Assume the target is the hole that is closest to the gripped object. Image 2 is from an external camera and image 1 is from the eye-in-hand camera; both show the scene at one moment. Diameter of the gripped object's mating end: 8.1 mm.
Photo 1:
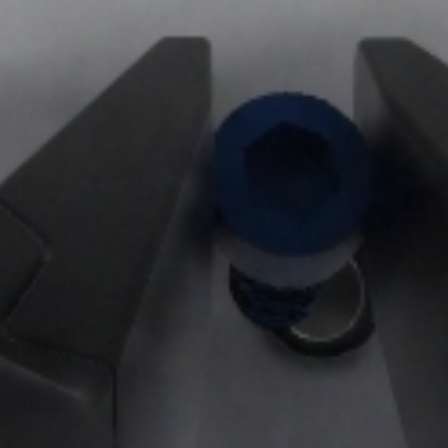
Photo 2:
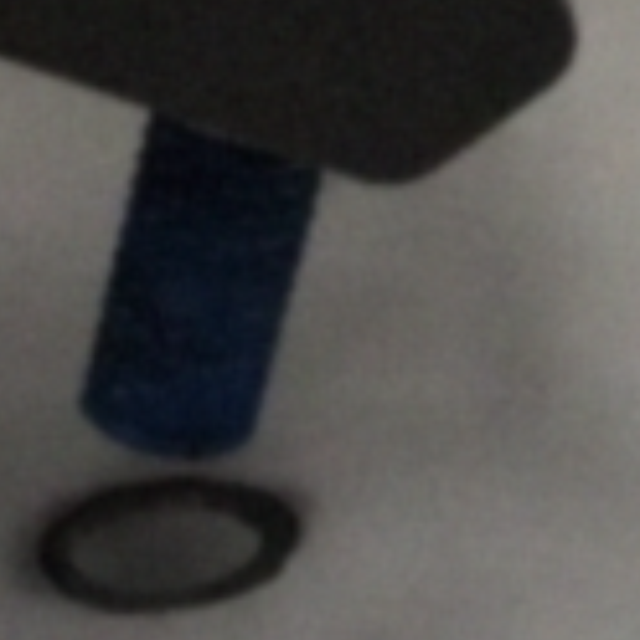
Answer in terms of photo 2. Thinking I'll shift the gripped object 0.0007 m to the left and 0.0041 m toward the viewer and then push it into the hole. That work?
Not yet. Swing the gripped object's rear end 16 degrees to the left and 4 degrees away from the viewer, pivoting on its leading end. Then make that move, and push it straight in.
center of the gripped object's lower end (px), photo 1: [273, 284]
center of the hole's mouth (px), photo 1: [317, 290]
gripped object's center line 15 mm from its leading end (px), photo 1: [281, 228]
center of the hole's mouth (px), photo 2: [165, 542]
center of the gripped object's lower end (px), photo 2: [167, 413]
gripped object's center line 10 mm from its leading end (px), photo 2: [214, 229]
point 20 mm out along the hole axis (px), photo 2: [126, 145]
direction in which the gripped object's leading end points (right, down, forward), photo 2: [-0.29, 0.80, 0.52]
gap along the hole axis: 0.0044 m
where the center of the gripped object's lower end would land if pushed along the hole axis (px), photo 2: [175, 496]
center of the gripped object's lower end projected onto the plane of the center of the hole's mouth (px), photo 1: [273, 284]
